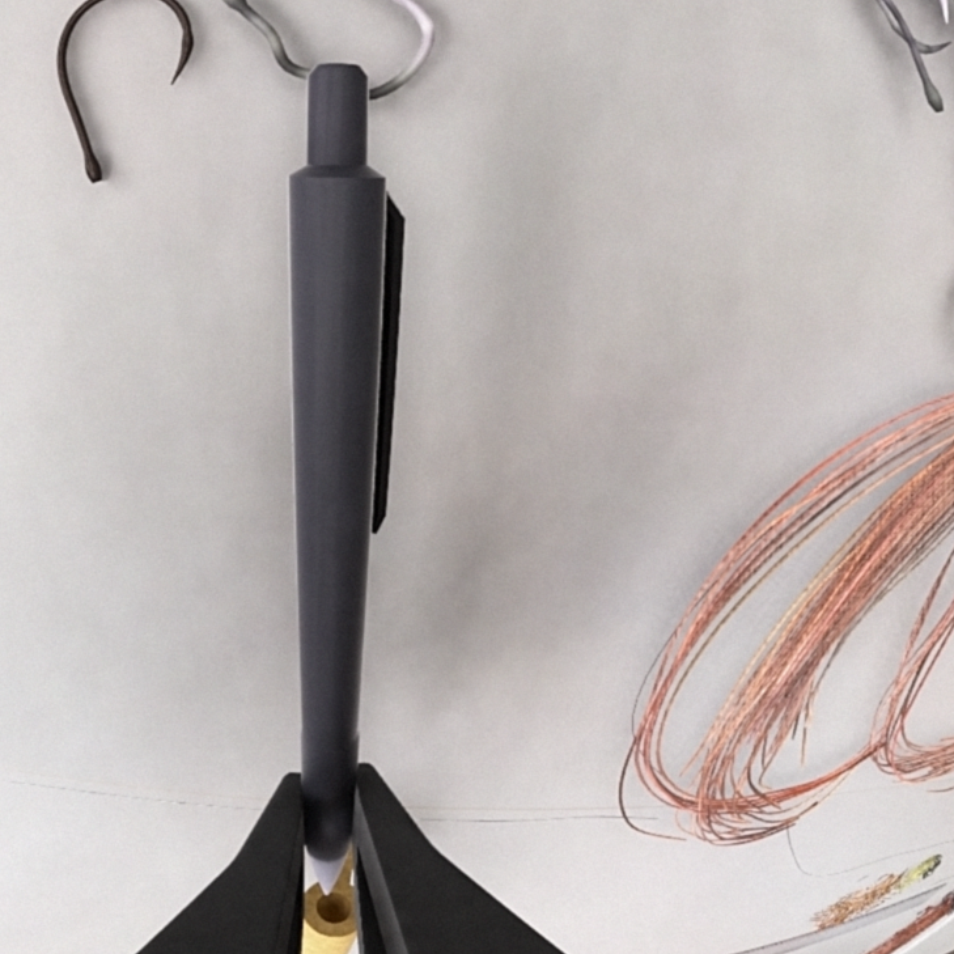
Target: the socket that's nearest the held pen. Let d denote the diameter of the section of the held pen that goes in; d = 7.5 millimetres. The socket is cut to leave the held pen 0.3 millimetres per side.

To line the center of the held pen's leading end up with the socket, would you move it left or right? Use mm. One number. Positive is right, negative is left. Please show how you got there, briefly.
Leading end at [326, 893], socket at [333, 907]
Gap along the axis ≈ 8.9 mm
Pushed straight in, it lands at [321, 909]
Its miss has a component of 11.0 px left
Scale that way ≈ 4.29 px/mm
Offset = 11.0 / 4.29 = 2.6 mm
So: 2.6
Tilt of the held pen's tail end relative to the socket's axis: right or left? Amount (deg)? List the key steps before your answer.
Leading end at [326, 893]
50 mm back along its center line: [331, 767]
If it were straight, that would be at [368, 763]
The difference has a component of 33.6 px left
At about 6.27 px/mm, that's 33.6 / 6.27 = 5.4 mm
Its tail end leans asin(5.4 / 50) = 6° that way, so its leading end points right
So: 6° left
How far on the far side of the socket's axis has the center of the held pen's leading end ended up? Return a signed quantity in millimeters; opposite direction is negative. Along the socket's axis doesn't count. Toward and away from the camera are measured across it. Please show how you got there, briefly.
Leading end at [326, 893], socket at [333, 907]
Gap along the axis ≈ 8.9 mm
Pushed straight in, it lands at [321, 909]
Its miss has a component of 5.1 px toward the camera
Scale that way ≈ 3.8 px/mm
Offset = 5.1 / 3.8 = 1.3 mm
So: -1.3
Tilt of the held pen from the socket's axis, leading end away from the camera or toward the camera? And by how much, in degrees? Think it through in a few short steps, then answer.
If it were straight, the held pen would be seen about 26° from end-on
It's seen about 24° from end-on
Its tail end leans 26 - 24 = 2° toward the camera, so its leading end points away from the camera
So: 2° away
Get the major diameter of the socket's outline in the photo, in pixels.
36
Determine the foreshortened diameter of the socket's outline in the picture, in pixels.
31
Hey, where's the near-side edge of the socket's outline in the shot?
[328, 922]
